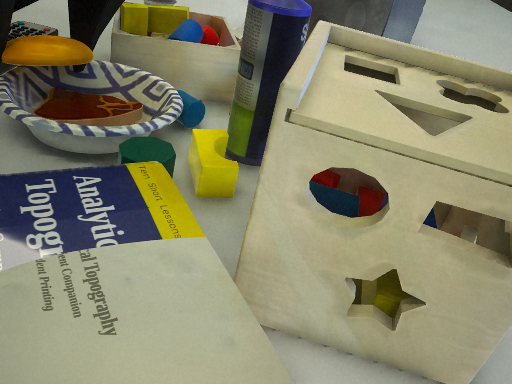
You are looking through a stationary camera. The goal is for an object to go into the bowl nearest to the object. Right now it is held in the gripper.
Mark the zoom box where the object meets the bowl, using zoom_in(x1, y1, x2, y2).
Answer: zoom_in(0, 0, 310, 310)
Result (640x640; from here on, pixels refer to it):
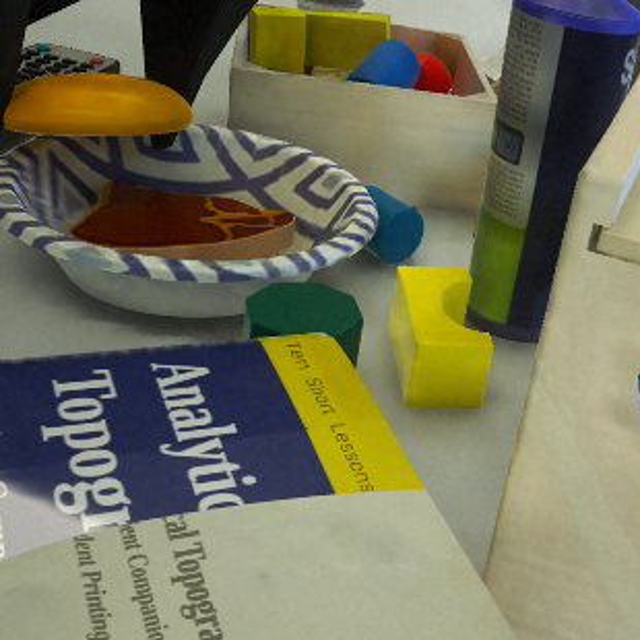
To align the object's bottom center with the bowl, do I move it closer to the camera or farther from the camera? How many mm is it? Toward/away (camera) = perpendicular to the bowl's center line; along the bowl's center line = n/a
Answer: 24 mm closer
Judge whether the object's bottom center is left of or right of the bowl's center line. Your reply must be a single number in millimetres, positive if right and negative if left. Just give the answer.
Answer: -36
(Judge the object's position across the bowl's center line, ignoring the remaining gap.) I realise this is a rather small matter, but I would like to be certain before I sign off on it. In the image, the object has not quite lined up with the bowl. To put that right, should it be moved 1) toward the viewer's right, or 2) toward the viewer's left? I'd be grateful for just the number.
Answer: 1
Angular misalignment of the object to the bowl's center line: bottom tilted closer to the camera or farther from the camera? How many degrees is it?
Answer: 15° closer
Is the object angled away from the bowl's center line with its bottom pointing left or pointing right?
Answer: Right
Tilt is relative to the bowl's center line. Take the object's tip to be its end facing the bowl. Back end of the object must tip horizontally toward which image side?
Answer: Right
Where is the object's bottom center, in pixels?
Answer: (97, 128)
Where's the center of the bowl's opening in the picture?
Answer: (192, 185)
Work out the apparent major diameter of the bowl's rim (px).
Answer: 346
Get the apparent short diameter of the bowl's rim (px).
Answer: 131
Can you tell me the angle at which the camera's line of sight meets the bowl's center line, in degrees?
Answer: 67
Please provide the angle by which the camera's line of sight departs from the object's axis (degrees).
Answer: 84
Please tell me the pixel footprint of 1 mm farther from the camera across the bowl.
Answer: 1.0
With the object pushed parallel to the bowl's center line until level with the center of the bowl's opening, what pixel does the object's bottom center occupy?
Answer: (98, 156)
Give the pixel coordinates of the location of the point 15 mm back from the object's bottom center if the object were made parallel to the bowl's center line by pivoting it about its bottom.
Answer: (96, 92)
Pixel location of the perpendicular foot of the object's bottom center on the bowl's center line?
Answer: (192, 157)
